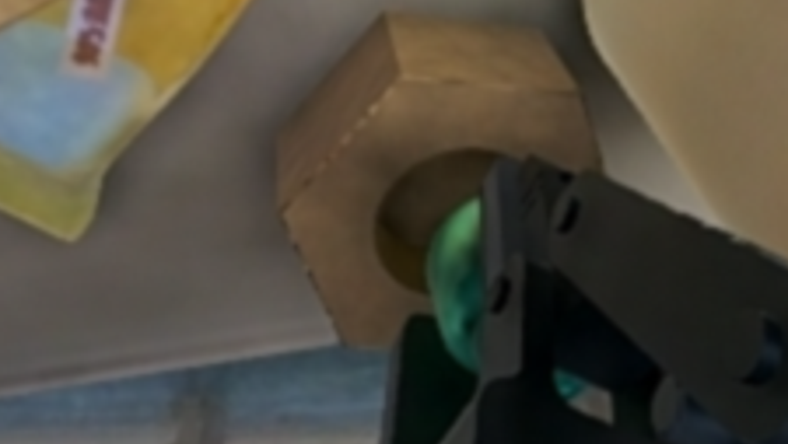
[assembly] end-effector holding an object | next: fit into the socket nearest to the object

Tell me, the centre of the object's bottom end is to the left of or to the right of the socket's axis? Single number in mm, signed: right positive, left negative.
+6
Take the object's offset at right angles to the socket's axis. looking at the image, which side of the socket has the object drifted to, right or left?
right
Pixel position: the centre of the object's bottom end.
(504, 254)
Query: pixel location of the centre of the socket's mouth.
(460, 224)
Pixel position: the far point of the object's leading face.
(524, 313)
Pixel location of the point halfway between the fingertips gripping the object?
(495, 289)
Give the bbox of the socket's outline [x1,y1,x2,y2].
[373, 147, 545, 297]
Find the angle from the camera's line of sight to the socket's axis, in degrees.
38°
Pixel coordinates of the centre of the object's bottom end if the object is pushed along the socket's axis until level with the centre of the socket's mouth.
(492, 220)
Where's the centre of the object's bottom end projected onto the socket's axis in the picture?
(471, 259)
